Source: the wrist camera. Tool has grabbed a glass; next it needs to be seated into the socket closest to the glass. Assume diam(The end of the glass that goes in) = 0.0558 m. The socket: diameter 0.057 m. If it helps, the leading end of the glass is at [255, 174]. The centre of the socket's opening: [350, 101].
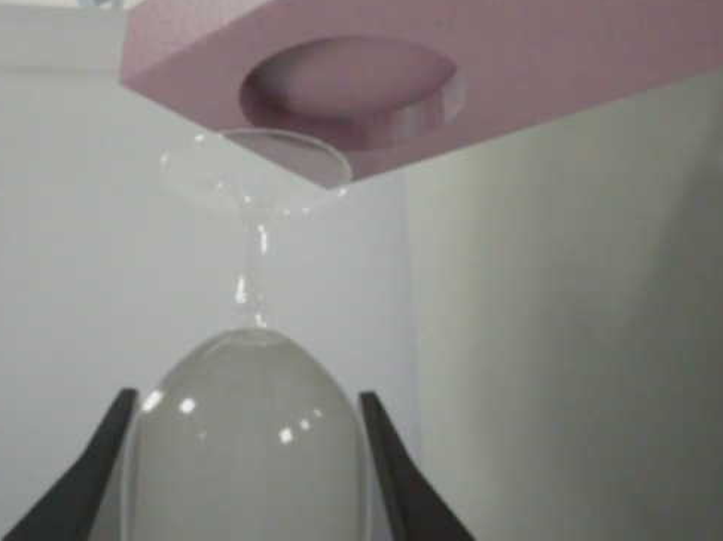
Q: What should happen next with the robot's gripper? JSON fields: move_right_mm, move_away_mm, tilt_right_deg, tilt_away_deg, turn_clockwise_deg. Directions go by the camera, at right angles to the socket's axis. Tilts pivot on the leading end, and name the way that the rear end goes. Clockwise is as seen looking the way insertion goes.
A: {"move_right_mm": 25.8, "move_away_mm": -31.9, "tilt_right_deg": -1, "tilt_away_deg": 1, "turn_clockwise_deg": 0}

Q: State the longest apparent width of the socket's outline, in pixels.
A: 228 px

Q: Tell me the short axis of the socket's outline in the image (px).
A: 117 px

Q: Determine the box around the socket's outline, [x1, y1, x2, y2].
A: [238, 35, 466, 152]

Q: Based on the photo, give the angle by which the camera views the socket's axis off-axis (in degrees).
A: 59.5°

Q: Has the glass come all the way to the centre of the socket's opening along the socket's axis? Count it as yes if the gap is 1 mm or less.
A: no

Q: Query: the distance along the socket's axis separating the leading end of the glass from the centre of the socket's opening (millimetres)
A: 5.7 mm

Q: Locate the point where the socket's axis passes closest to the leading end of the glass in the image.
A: [351, 121]

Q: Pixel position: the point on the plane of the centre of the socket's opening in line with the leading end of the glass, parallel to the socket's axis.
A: [256, 157]
